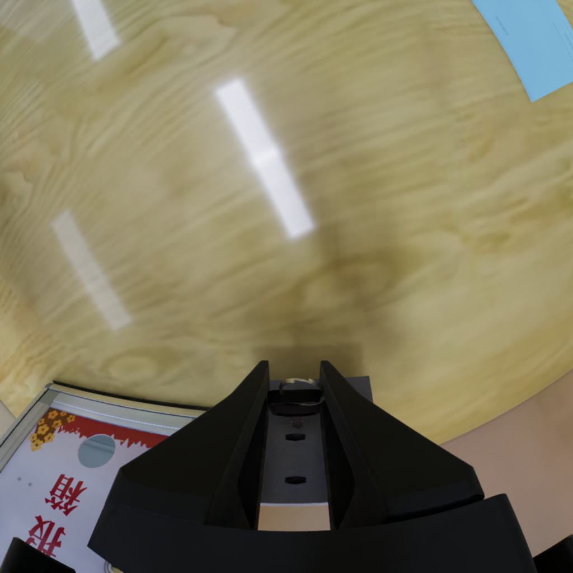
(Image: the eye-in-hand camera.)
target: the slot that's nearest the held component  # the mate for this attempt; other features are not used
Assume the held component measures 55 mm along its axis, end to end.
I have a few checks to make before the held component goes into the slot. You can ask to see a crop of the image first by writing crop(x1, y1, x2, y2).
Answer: crop(240, 380, 340, 480)
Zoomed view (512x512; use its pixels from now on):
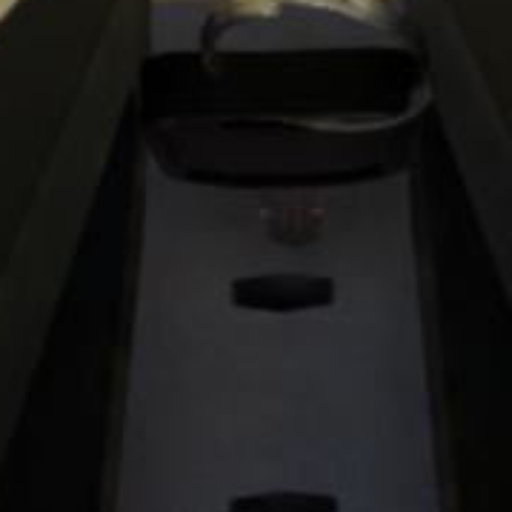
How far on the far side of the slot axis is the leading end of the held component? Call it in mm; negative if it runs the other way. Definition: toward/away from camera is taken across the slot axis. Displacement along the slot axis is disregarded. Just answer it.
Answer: 4.6
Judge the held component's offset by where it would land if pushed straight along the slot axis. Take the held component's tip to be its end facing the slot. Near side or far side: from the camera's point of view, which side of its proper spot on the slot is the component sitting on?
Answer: Far side
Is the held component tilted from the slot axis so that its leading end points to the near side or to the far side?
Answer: far side
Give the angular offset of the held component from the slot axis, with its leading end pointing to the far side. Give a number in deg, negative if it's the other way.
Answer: 2
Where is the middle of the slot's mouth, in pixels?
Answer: (282, 292)
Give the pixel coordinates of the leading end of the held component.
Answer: (294, 241)
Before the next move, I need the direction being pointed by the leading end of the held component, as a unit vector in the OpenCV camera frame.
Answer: [0.06, 0.69, 0.72]
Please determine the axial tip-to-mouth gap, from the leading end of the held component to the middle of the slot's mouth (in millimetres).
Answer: 1.8
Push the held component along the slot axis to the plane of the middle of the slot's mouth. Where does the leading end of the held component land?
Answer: (295, 247)
